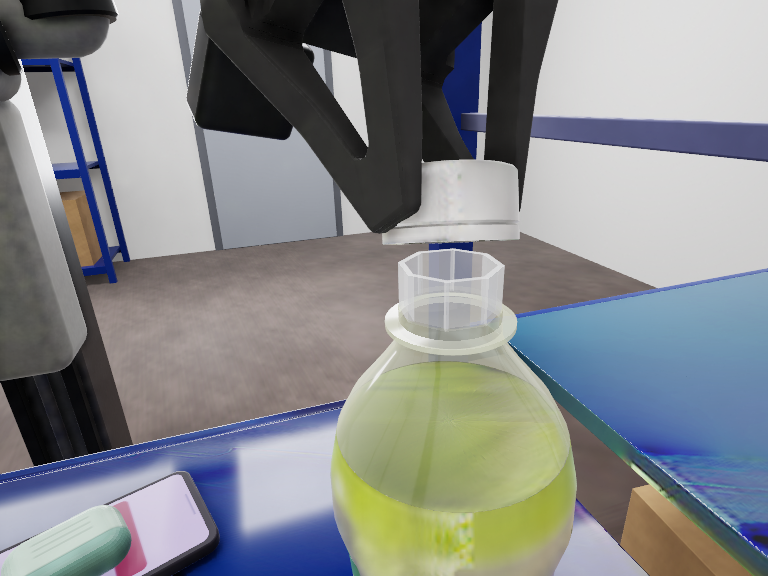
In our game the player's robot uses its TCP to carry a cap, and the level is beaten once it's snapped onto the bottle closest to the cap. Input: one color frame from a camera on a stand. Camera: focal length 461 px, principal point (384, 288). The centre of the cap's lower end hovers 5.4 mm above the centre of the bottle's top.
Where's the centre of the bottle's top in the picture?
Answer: (450, 263)

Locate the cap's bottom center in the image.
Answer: (449, 242)

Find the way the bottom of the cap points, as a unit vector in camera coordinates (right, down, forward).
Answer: [0.04, 1.00, 0.08]

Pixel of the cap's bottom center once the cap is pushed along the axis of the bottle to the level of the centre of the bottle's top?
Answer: (449, 264)

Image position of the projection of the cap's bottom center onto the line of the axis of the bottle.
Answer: (451, 241)

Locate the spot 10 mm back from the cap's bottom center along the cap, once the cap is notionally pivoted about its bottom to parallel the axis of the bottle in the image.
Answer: (450, 198)

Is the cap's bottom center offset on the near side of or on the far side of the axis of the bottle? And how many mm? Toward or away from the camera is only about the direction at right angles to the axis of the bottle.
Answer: Near side, 0.3 mm

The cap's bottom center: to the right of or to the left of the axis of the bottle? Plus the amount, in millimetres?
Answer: Left, 0.3 mm

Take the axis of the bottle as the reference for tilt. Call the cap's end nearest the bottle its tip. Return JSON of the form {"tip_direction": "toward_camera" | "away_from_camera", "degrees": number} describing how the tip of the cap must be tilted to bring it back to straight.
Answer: {"tip_direction": "away_from_camera", "degrees": 17}

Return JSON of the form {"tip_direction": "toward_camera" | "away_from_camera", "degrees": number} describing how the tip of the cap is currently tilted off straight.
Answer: {"tip_direction": "toward_camera", "degrees": 17}

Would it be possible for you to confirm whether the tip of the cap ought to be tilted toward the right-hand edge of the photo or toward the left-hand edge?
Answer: It ought to be tilted toward the left-hand edge.

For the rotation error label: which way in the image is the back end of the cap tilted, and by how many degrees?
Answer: Left, 3°
